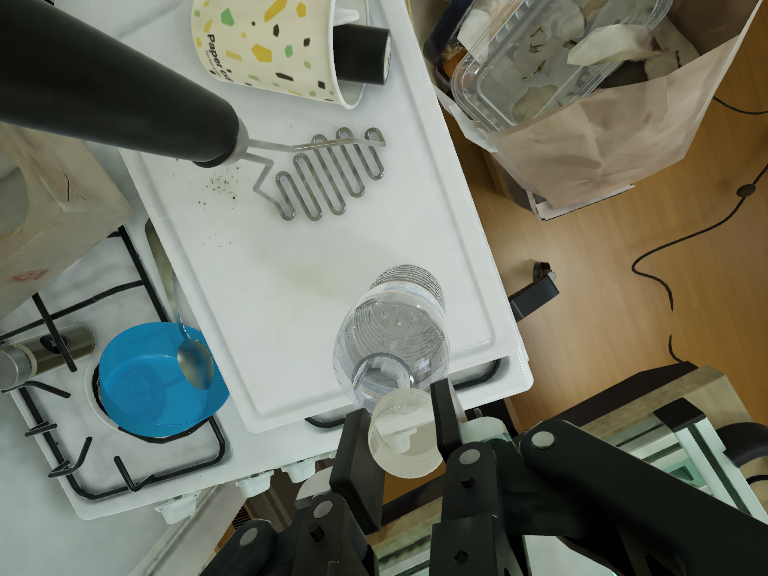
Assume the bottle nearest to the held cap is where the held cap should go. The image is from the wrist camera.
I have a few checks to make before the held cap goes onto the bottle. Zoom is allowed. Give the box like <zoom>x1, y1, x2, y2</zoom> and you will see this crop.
<zoom>300, 320, 490, 510</zoom>
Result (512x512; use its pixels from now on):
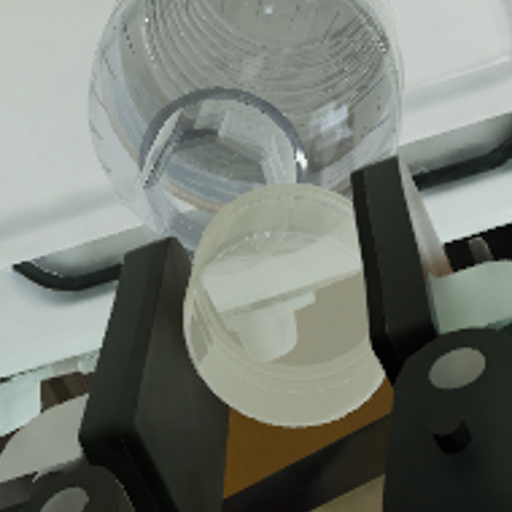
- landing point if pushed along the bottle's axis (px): [301, 210]
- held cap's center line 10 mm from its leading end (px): [289, 317]
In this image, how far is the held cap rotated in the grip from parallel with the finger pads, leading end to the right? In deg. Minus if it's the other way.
0
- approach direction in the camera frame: [0.12, -0.18, 0.98]
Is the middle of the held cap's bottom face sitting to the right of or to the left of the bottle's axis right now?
right
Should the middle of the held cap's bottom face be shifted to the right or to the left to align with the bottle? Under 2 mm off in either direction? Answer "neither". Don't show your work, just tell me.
left
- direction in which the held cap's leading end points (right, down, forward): [0.12, -0.12, 0.99]
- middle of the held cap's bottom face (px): [293, 280]
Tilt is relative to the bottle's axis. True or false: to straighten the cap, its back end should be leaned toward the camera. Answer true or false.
false
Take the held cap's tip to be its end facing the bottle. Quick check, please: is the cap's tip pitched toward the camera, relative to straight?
No
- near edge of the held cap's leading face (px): [313, 184]
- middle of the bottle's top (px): [213, 199]
